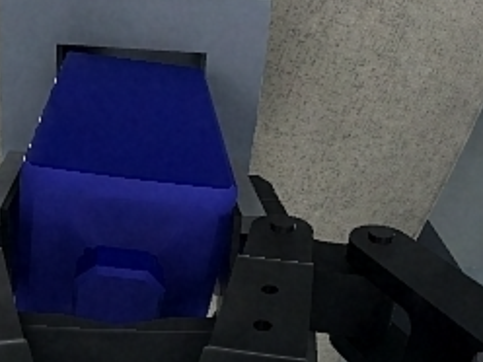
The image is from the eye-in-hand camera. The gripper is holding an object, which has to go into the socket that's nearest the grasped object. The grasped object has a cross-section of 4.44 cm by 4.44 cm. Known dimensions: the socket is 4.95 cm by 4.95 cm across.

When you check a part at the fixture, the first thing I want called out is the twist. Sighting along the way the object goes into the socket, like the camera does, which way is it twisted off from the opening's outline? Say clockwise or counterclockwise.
clockwise

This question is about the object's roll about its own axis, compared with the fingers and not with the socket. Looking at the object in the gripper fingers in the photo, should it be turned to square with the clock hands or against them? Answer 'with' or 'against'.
against

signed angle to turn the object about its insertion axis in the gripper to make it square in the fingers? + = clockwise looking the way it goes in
-6°

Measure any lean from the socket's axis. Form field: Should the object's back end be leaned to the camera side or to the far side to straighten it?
The back end should be leaned 2° to the far side.
